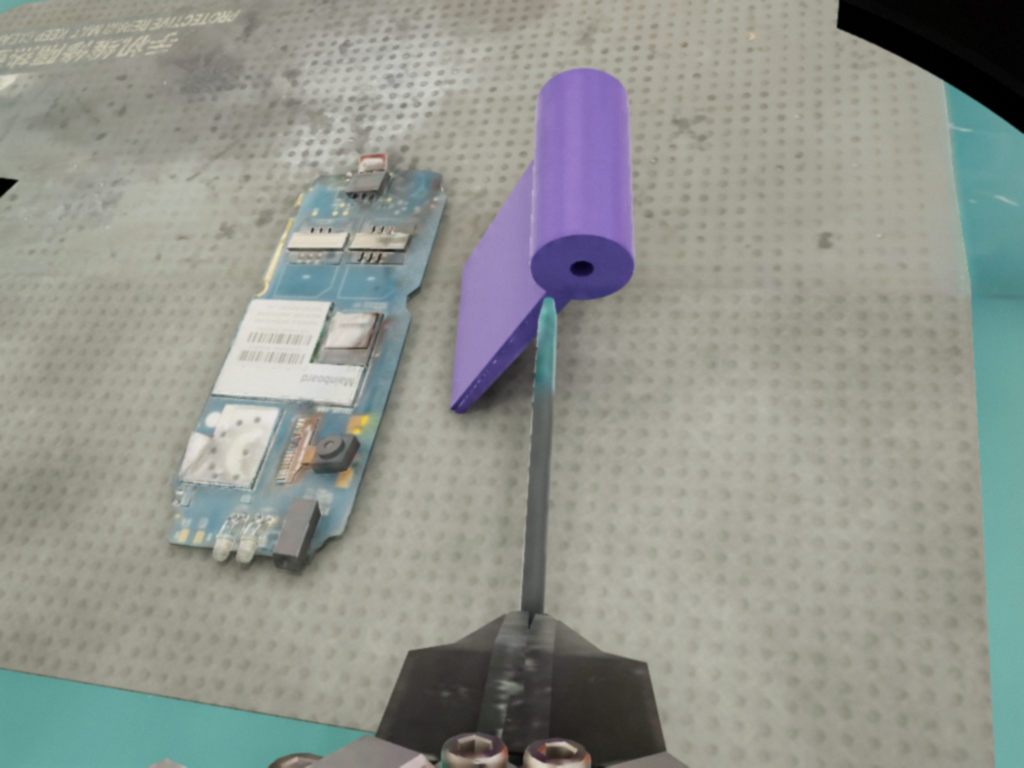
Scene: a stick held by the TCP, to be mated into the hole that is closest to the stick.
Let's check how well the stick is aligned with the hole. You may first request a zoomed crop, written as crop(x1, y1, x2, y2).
crop(420, 230, 680, 490)
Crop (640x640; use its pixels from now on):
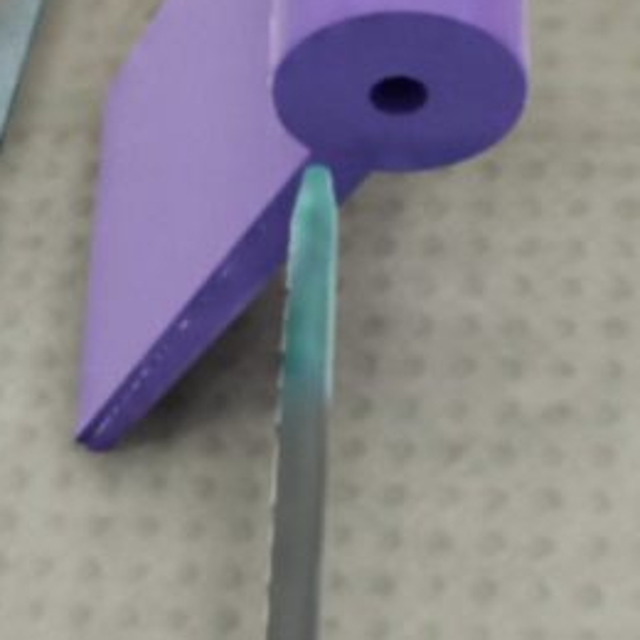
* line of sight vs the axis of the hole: 51°
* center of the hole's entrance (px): (398, 95)
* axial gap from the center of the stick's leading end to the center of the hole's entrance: 3.3 mm
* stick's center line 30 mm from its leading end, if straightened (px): (307, 517)
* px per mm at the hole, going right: 13.3
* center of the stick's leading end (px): (317, 172)
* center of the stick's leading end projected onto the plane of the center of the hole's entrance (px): (317, 139)
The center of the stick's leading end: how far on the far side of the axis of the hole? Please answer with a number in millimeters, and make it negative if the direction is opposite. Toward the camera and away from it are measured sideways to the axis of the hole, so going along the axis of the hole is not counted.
5.4
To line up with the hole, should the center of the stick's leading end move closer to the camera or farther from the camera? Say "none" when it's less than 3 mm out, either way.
closer
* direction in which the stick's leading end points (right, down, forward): [0.06, -0.85, 0.52]
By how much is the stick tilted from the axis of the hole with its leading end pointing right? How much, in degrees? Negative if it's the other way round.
1
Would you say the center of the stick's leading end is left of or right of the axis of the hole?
left
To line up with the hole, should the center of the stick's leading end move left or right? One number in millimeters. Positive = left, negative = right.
-6.1
